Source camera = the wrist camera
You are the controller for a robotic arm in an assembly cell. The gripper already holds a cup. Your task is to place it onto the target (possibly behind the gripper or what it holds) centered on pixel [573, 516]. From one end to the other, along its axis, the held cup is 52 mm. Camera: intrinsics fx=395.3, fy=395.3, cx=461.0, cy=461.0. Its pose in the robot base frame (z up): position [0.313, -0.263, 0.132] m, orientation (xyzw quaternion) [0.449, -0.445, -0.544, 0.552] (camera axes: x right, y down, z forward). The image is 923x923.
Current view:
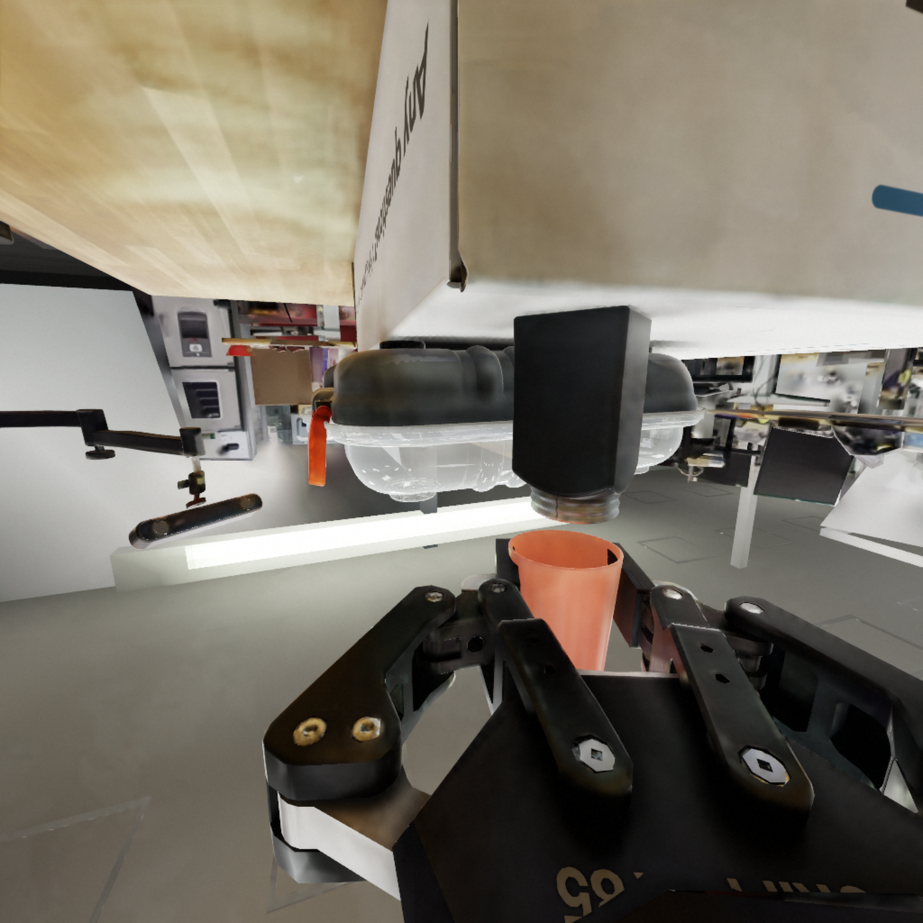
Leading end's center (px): (564, 545)
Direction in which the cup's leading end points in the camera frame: [0.00, -0.99, -0.13]
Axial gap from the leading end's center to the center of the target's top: 10.7 mm
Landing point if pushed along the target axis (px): (565, 517)
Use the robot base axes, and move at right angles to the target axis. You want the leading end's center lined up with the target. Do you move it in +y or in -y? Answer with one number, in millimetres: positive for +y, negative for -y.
-3.4
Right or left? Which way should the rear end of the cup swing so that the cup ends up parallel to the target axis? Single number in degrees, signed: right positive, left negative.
-1
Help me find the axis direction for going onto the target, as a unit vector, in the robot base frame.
[0.00, 0.00, -1.00]
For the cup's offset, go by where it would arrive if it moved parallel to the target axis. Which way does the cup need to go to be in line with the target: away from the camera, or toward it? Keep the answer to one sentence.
It needs to go away from the camera.
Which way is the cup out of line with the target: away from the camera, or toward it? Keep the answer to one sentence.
It is out of line toward the camera.
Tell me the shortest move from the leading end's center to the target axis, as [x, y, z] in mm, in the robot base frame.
[-1.5, -3.4, 0.0]
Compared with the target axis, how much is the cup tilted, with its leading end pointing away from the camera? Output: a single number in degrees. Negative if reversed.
4
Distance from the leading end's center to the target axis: 3.8 mm
